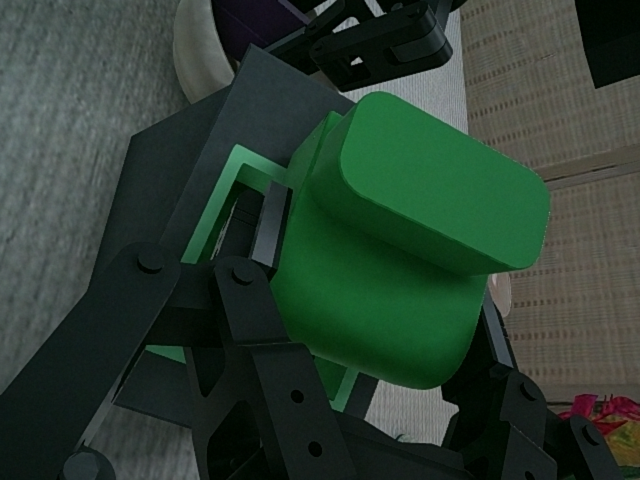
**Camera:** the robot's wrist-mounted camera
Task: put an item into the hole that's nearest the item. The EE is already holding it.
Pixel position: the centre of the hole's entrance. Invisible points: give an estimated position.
(289, 284)

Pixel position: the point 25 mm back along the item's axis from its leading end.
(376, 259)

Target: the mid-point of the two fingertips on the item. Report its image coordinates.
(367, 253)

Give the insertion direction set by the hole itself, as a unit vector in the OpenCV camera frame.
[-0.31, 0.03, 0.95]

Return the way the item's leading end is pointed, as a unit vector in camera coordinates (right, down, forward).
[-0.33, 0.17, 0.93]

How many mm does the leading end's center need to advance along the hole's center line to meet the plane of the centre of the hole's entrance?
Unclear from nearly end-on: about 0 to 10 mm. A side view would settle it.

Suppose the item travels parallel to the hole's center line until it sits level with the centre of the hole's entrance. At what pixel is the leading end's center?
(337, 267)

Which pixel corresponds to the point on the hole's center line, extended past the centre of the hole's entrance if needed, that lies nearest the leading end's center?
(294, 286)

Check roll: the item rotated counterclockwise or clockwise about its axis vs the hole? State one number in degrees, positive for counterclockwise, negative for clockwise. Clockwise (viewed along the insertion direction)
+1

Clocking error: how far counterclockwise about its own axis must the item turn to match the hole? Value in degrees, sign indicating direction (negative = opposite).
-1

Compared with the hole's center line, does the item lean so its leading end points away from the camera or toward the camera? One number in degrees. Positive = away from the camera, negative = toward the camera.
0

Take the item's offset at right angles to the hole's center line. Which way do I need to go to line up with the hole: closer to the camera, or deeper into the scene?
Closer to the camera.

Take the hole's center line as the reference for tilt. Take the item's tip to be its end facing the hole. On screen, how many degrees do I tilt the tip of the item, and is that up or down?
8°, up

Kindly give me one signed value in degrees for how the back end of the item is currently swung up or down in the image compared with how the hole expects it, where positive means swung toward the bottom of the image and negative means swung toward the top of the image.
-8°
